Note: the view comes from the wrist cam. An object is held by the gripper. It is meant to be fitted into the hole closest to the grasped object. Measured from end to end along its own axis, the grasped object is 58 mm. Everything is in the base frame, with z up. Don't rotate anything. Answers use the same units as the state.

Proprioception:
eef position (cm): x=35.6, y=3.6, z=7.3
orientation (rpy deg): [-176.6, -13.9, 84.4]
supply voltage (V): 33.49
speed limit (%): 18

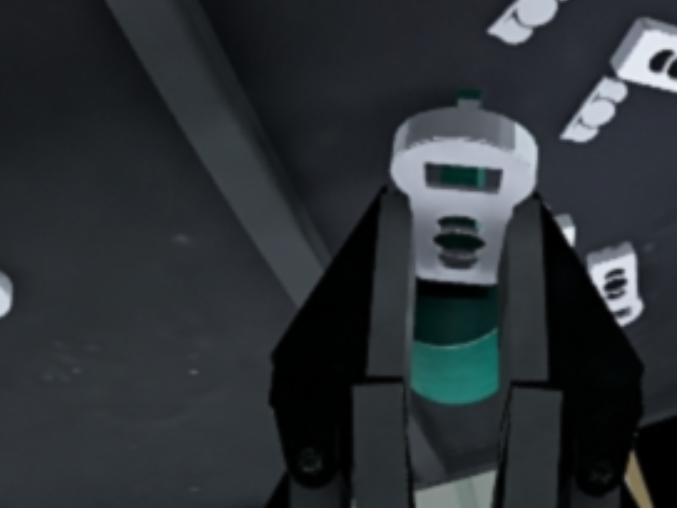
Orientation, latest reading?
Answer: [-176.6, -13.9, 84.4]

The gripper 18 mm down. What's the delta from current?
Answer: x=0.0, y=0.0, z=-1.8
